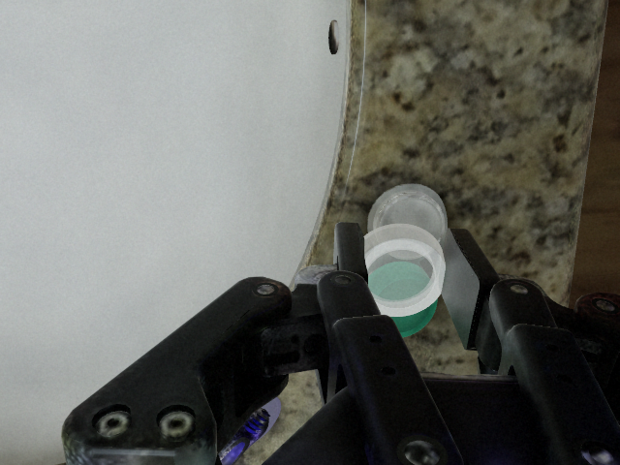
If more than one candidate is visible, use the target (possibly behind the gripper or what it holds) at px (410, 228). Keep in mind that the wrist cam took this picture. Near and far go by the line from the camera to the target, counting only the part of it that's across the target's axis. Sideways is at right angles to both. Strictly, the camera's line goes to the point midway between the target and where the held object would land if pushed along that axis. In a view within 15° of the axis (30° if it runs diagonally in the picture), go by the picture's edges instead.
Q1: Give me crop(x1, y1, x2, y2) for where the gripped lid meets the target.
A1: crop(270, 140, 480, 350)
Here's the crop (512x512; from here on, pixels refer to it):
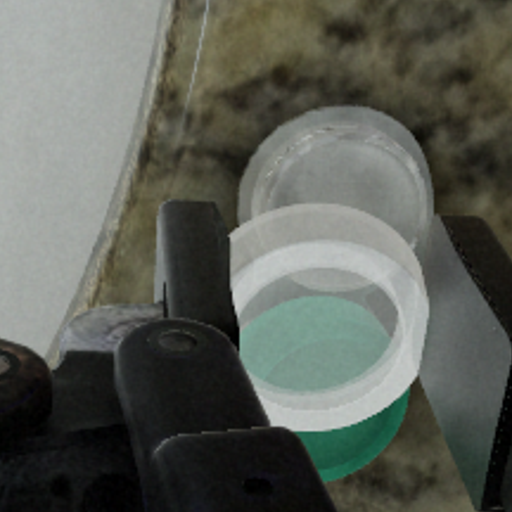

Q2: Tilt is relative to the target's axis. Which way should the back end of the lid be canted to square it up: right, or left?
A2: It should be canted right.

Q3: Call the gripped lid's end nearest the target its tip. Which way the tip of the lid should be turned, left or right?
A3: It should be turned to the left.
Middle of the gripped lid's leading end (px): (307, 306)
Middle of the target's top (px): (344, 214)
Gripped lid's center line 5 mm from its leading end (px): (312, 325)
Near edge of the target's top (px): (303, 146)
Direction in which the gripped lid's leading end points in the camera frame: [0.01, -0.46, 0.89]
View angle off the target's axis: 27°
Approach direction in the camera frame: [-0.08, -0.38, 0.92]
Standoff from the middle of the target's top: 29 mm
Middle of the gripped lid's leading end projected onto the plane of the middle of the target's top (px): (265, 226)
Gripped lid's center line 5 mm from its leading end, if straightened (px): (316, 322)
